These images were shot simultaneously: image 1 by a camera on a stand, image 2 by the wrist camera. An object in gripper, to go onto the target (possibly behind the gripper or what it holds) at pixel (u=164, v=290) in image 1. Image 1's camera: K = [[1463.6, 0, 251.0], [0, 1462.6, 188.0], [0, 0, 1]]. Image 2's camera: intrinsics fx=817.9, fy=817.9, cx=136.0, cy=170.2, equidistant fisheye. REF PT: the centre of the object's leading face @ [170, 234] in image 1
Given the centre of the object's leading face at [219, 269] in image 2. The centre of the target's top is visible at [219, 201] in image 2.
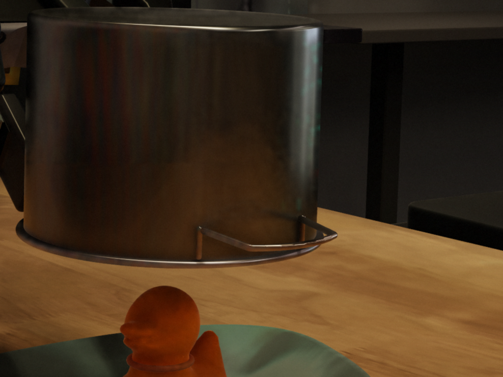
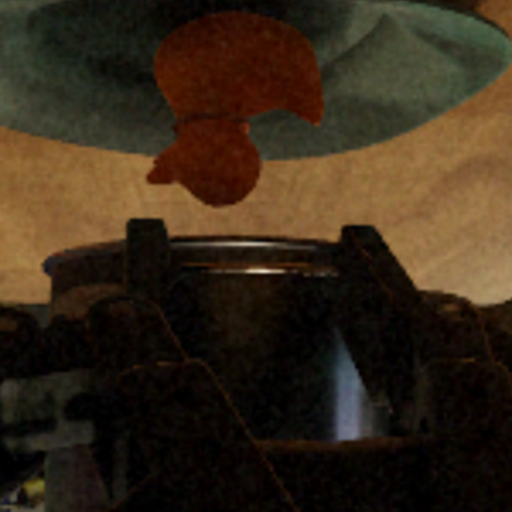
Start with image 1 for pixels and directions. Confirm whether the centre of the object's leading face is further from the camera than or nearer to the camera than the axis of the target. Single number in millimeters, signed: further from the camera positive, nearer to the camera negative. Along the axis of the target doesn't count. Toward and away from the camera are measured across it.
-1.9
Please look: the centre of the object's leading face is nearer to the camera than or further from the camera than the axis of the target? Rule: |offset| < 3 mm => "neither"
neither
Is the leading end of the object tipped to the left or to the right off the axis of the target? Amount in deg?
left, 0.6°
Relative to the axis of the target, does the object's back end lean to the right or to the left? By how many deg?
right, 0.6°
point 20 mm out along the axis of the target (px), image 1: [165, 228]
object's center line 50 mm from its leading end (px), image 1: [174, 75]
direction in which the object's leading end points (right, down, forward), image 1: [-0.04, 0.98, 0.17]
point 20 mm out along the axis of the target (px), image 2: [218, 273]
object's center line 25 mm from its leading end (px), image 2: [218, 361]
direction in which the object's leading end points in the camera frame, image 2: [0.02, -0.96, 0.28]
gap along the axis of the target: 18.5 mm
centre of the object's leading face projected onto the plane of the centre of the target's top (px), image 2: [219, 203]
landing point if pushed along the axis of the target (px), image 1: [169, 291]
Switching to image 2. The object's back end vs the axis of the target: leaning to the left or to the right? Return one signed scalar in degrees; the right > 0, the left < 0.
0.2
